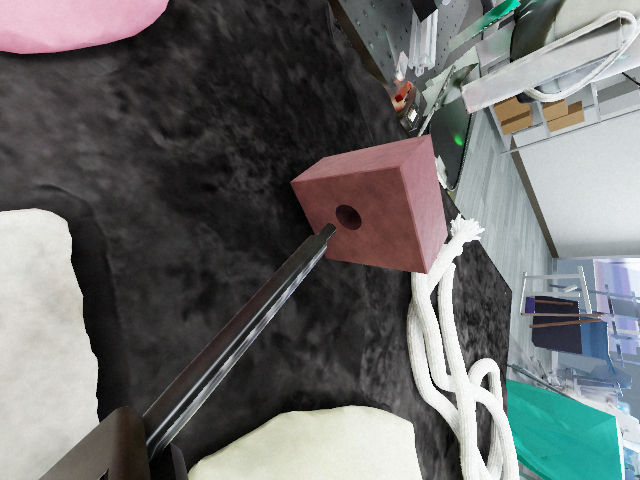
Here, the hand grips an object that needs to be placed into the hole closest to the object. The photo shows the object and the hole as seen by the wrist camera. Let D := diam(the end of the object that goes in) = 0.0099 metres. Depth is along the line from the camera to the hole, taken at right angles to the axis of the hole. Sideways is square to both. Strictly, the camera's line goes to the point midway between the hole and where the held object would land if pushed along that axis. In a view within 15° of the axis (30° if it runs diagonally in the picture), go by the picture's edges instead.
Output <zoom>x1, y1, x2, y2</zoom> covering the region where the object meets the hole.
<zoom>280, 160, 380, 260</zoom>
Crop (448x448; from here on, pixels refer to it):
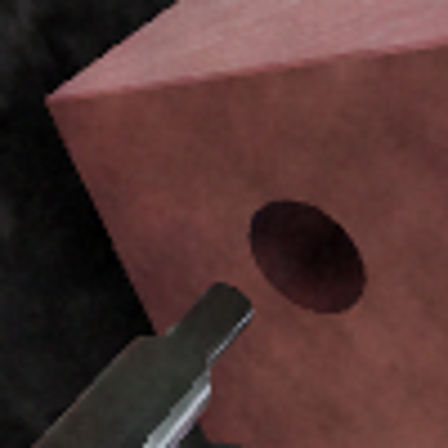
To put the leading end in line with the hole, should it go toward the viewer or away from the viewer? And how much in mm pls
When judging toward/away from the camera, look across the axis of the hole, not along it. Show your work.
Leading end at (228, 306), hole at (305, 258)
Gap along the axis ≈ 13.1 mm
Pushed straight in, it lands at (292, 240)
Its miss has a component of 3.9 px toward the viewer
Scale that way ≈ 5.82 px/mm
Offset = 3.9 / 5.82 = 0.7 mm
Answer: 0.7 mm away
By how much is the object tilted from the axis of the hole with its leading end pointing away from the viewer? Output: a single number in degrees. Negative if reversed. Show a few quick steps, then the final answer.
If it were straight, the object would be seen about 53° from end-on
It's seen about 46° from end-on
Its rear end leans 53 - 46 = 7° toward the viewer, so its leading end points away from the viewer
Answer: 7
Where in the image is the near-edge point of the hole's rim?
(339, 224)
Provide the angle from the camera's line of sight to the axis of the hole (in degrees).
49
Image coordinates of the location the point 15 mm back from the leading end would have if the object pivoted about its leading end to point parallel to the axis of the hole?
(145, 391)
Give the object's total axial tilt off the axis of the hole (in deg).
7
